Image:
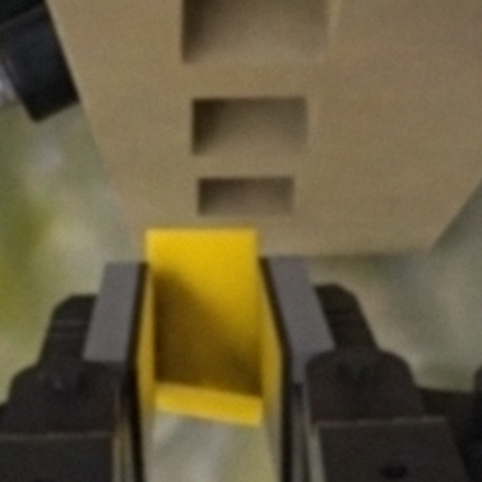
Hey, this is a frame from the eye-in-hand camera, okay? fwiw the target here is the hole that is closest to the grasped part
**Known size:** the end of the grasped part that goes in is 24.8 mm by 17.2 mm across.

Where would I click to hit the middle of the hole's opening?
(251, 128)
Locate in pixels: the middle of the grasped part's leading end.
(203, 253)
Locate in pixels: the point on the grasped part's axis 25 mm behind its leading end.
(203, 403)
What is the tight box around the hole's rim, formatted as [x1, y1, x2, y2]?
[185, 95, 321, 156]
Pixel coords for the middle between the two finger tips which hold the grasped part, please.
(205, 336)
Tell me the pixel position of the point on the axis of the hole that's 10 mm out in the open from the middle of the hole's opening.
(252, 186)
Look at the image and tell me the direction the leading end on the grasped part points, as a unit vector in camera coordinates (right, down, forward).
[0.02, -0.87, 0.49]
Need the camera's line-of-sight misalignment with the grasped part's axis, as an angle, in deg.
71.4°
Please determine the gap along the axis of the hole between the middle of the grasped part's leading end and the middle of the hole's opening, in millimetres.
20.2 mm
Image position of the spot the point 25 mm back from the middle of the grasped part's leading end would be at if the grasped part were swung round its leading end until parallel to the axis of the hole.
(203, 405)
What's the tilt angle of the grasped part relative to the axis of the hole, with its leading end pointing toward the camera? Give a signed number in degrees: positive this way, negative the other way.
-5.5
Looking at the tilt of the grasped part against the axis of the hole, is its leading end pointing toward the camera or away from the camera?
Away
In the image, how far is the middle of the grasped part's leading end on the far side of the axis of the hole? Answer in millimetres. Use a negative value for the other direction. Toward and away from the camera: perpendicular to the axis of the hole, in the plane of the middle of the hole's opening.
4.2
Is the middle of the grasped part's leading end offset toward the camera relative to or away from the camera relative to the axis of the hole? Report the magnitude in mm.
Away, 4.2 mm
